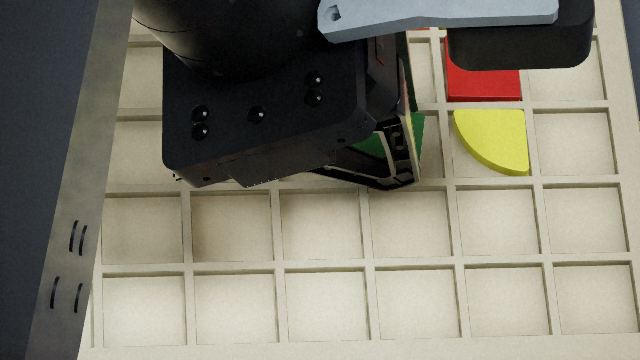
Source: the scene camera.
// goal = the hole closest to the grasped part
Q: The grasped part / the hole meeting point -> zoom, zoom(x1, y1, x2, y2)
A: zoom(290, 60, 480, 250)
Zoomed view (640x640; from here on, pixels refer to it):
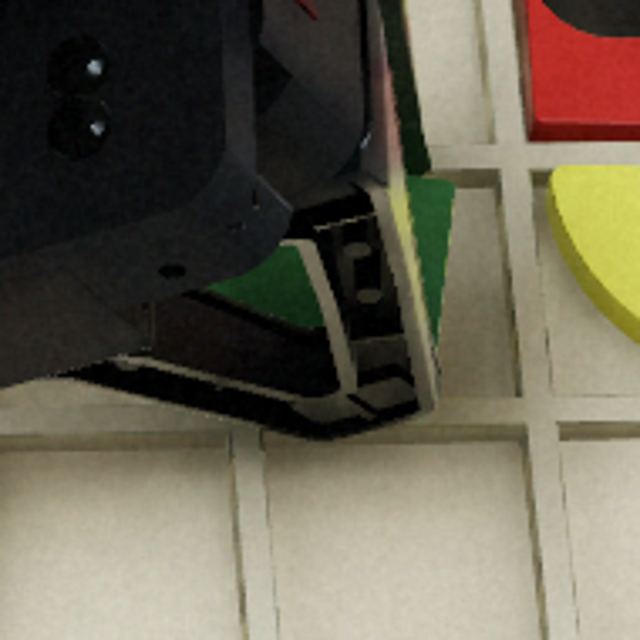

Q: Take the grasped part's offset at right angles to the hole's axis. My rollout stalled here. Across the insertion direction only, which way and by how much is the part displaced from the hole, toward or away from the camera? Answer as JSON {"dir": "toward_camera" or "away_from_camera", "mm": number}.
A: {"dir": "toward_camera", "mm": 6.0}

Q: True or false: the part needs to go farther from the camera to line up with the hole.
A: True

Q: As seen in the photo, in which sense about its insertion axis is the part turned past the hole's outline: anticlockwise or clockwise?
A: clockwise

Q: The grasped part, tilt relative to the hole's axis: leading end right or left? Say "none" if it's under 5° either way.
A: none

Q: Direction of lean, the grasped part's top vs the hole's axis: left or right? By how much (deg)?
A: 2° left
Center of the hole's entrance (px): (379, 284)
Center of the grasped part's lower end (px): (315, 296)
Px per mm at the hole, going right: 9.9
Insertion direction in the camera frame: [-0.07, 0.49, 0.87]
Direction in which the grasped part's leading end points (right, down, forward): [-0.04, 0.48, 0.87]
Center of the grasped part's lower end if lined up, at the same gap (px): (385, 258)
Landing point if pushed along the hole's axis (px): (309, 323)
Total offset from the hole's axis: 0.0086 m
